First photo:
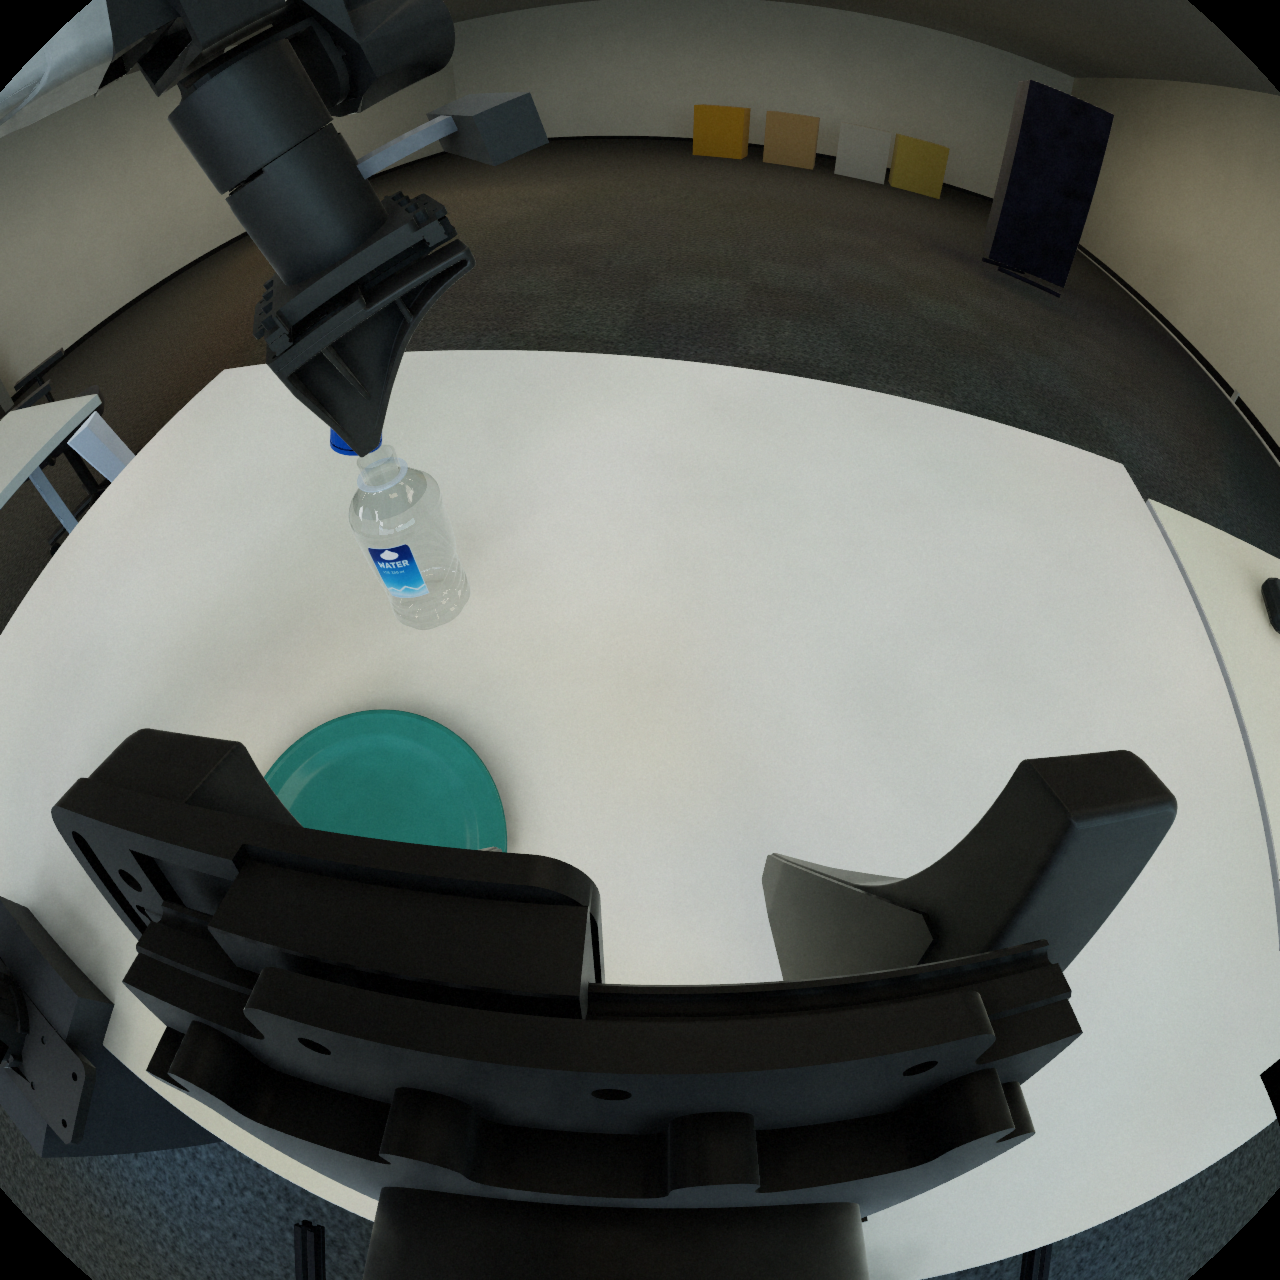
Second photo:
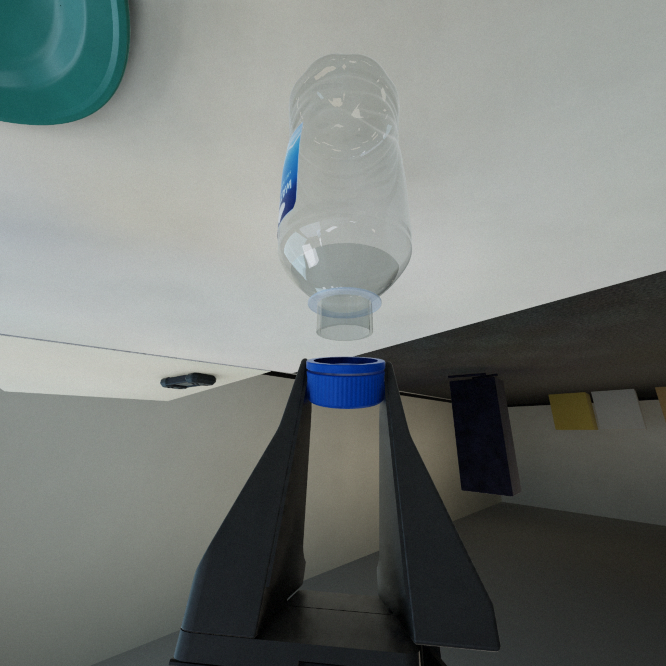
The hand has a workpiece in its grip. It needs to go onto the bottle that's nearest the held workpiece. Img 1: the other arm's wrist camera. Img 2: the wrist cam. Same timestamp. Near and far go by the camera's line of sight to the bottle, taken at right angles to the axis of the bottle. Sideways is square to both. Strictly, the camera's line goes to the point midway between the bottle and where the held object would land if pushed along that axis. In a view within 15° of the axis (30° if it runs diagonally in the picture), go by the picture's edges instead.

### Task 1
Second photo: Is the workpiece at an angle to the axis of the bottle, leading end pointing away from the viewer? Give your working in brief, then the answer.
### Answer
If it were straight, the workpiece would be seen about 77° from end-on
It's seen about 96° from end-on
Its back end leans 96 - 77 = 19° away from the viewer, so its leading end points toward the viewer
=> No

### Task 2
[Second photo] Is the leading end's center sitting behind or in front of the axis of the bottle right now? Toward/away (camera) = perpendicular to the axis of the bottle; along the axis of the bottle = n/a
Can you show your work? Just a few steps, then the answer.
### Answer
The second photo: leading end at (345, 360), bottle at (344, 332)
The first photo: leading end at (356, 442), bottle at (375, 456)
Let g be the gap along the axis, d the offset away from the second photo's camera, and s the offset to the right in the second photo
s ≈ 0.3 mm
In the second photo it looks 10.5 mm out along the axis: 0.95 g + 0.31 d = 10.5
In the first photo it looks -7.8 mm across the axis (right is positive): 1.0 d + 0.03 s = -7.8
Solving: g = 13.6 mm, d = -7.8 mm
=> In front

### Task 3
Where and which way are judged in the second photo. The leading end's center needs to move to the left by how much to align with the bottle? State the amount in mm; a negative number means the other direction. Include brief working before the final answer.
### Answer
Leading end at (345, 360), bottle at (344, 332)
Gap along the axis ≈ 13.6 mm
Pushed straight on, it lands at (345, 326)
Its miss has a component of 0.7 px to the right
Scale that way ≈ 2.43 px/mm
Offset = 0.7 / 2.43 = 0.3 mm
=> 0.3
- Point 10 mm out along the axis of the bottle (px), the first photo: (370, 442)
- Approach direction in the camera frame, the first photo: [0.00, 0.58, 0.81]
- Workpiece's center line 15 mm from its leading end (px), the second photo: (345, 398)
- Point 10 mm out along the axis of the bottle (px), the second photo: (344, 355)
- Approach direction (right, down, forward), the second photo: [0.01, -0.95, 0.31]
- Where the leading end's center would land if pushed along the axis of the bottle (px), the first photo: (363, 461)
